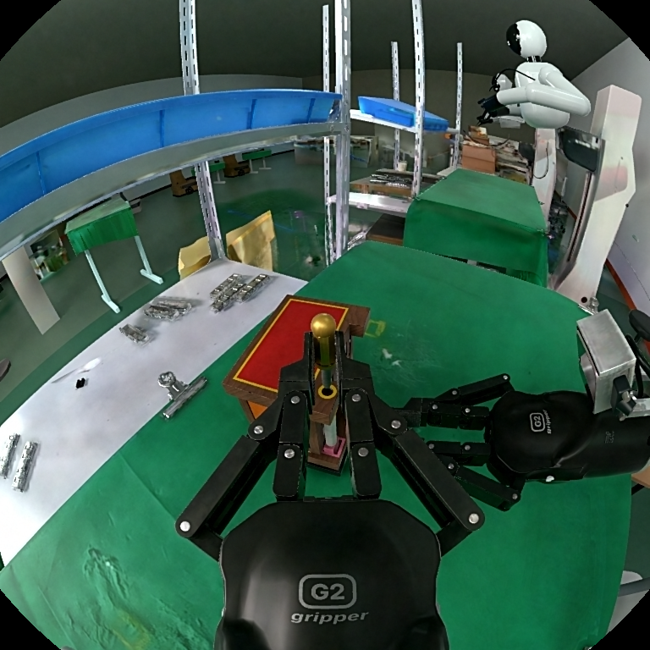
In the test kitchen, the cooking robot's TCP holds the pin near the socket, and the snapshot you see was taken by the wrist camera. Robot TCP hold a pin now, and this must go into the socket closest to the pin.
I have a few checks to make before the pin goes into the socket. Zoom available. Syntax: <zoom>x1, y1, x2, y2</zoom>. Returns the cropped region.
<zoom>290, 340, 390, 440</zoom>
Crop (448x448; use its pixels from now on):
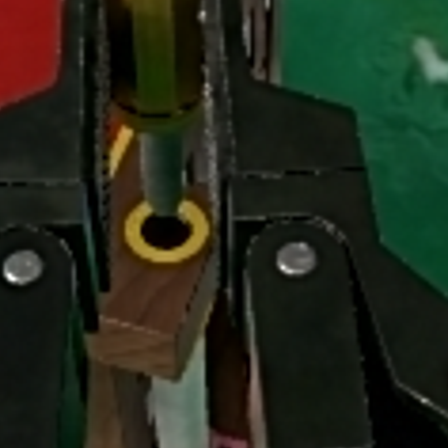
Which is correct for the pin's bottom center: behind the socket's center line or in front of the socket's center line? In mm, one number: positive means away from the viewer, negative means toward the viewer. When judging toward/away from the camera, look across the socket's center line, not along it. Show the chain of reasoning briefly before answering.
Bottom at (165, 207), socket at (166, 229)
Gap along the axis ≈ 9.8 mm
Pushed straight in, it lands at (167, 245)
Its miss has a component of 16.4 px toward the viewer
Scale that way ≈ 5.07 px/mm
Offset = 16.4 / 5.07 = 3.2 mm
Answer: -3.2
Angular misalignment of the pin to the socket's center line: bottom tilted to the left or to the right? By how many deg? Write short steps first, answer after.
Bottom at (165, 207)
30 mm back along its center line: (156, 68)
If it were straight, that would be at (155, 70)
The difference has a component of 1.1 px to the right
At about 7.45 px/mm, that's 1.1 / 7.45 = 0.1 mm
Its tail end leans asin(0.1 / 30) = 0° that way
Answer: 0 degrees
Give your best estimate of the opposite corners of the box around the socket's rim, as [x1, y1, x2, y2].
[143, 211, 189, 247]
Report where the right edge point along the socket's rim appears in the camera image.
(189, 227)
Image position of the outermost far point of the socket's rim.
(165, 210)
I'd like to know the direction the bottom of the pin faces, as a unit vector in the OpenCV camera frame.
[0.04, 0.78, 0.63]
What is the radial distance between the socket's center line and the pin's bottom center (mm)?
3.2
